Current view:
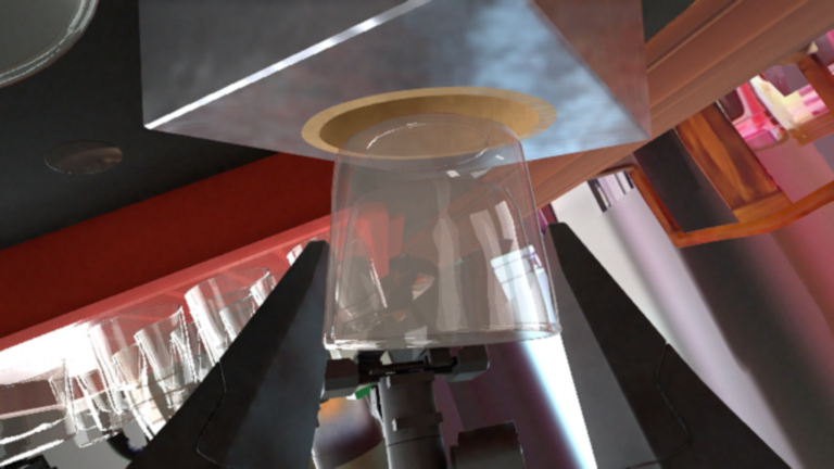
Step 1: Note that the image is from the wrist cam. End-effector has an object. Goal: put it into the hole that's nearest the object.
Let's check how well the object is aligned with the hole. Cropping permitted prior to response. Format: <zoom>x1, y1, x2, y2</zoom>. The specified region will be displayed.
<zoom>260, 0, 710, 450</zoom>
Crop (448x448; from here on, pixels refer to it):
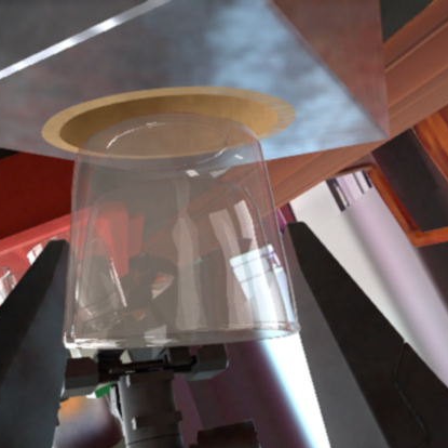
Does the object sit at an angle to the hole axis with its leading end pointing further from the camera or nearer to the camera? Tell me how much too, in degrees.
9° further
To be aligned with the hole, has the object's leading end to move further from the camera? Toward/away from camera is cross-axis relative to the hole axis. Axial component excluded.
yes
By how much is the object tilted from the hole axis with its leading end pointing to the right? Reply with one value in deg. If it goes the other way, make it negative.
0
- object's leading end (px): (169, 146)
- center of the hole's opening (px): (168, 132)
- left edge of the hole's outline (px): (62, 140)
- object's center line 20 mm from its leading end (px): (173, 223)
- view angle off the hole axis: 75°
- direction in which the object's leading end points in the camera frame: [-0.04, -0.98, 0.19]
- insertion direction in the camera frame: [-0.06, -1.00, 0.03]
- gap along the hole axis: 4 mm
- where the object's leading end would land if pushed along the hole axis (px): (168, 129)
